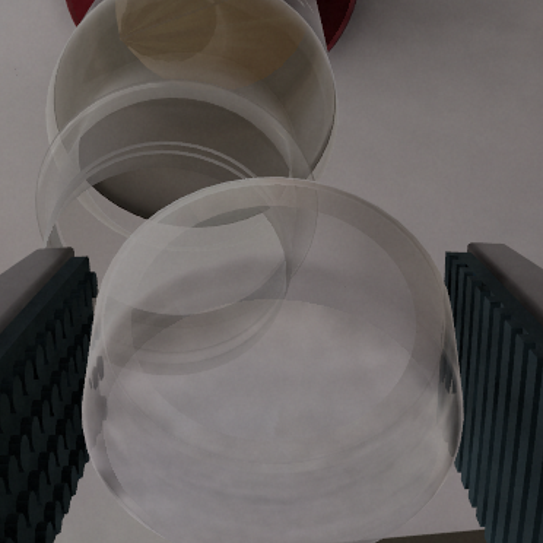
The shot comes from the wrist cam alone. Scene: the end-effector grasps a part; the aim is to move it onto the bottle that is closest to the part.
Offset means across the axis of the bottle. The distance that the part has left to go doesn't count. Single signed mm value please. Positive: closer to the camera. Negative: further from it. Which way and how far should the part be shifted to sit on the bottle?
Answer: -1.3

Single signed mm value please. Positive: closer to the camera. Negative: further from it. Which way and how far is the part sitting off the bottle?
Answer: 1.3

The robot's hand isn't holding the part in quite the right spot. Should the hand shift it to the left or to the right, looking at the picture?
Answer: It should shift it to the left.

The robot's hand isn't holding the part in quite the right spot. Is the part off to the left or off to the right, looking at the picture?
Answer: It's off to the right.
